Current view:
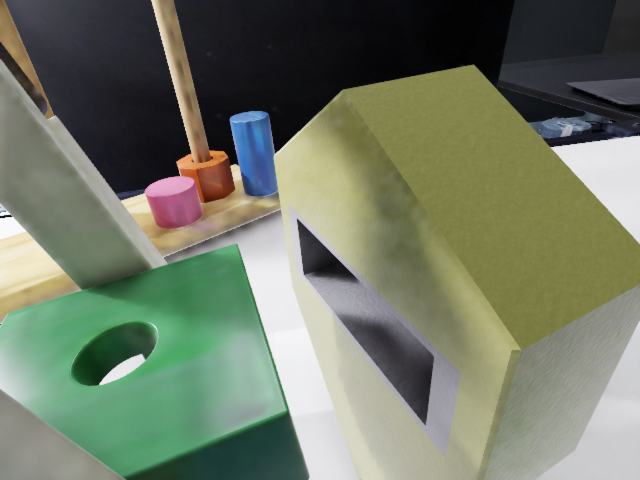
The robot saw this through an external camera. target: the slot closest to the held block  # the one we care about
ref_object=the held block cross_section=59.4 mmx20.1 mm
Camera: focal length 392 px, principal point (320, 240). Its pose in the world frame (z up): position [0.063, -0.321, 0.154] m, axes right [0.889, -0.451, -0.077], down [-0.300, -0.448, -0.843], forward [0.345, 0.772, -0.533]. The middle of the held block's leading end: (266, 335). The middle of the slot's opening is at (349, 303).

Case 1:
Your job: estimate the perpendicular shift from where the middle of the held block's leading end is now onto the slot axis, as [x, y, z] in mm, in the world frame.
[0.0, -0.4, -0.2]
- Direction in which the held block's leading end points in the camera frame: [0.94, -0.30, 0.20]
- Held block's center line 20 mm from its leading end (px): (180, 366)
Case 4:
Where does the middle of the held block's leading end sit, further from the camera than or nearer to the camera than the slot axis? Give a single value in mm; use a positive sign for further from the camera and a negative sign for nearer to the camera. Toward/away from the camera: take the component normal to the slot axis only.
0.1
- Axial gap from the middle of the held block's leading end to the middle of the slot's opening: 22.4 mm
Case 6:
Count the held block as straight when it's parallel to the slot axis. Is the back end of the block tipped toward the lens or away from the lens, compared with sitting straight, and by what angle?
Away from the lens, 9°
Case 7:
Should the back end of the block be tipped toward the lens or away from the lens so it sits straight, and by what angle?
Toward the lens, 9°
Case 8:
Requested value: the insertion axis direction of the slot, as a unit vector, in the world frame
[1.00, 0.00, 0.00]
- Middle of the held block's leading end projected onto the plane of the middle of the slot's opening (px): (348, 301)
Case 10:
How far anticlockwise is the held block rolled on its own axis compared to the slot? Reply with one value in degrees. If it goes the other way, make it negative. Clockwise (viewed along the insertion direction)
3
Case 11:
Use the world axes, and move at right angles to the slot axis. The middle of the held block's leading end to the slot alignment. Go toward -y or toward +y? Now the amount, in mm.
0.4 mm -y
